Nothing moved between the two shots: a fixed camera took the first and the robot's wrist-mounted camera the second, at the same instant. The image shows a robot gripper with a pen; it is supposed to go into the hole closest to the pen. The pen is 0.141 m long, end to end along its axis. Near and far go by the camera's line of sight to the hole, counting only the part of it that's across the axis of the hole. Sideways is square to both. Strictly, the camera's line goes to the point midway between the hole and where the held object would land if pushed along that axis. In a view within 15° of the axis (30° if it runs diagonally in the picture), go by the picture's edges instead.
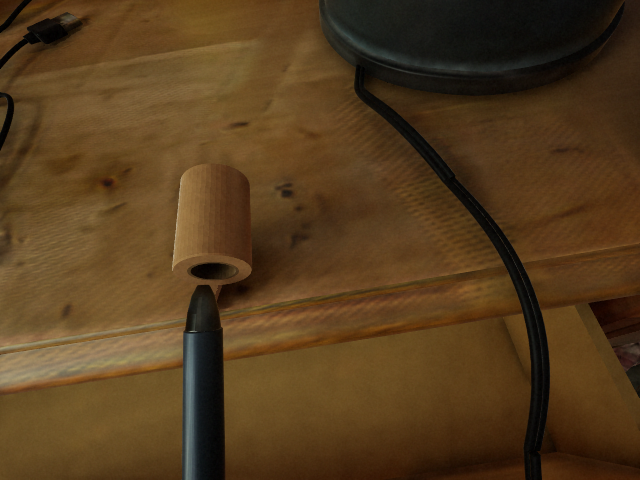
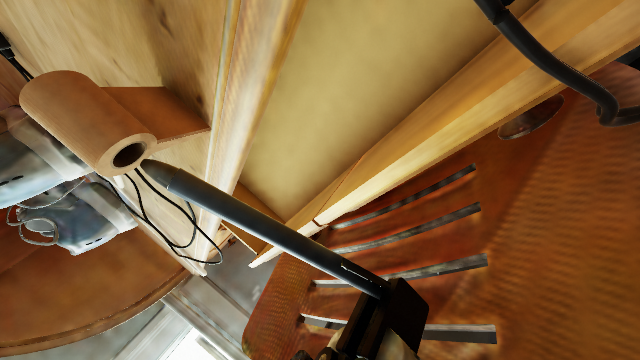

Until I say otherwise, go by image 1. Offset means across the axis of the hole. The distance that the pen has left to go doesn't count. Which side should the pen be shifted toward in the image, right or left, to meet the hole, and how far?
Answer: Right, 2.6 mm
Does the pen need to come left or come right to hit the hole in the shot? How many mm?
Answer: Right, 2.6 mm
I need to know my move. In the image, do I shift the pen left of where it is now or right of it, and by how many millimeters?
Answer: Right of it, 2.6 mm
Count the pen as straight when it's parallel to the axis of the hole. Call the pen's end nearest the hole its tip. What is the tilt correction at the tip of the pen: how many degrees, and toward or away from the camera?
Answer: 15° away from the camera
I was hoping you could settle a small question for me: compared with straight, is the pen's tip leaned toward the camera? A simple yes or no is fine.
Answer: Yes
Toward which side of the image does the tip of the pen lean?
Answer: Left
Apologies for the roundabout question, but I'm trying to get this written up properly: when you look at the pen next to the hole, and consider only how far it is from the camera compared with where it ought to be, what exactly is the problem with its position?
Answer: It's too far from the camera
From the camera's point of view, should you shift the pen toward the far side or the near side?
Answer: The near side
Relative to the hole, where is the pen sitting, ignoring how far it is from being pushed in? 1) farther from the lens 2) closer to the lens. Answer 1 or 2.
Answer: 1
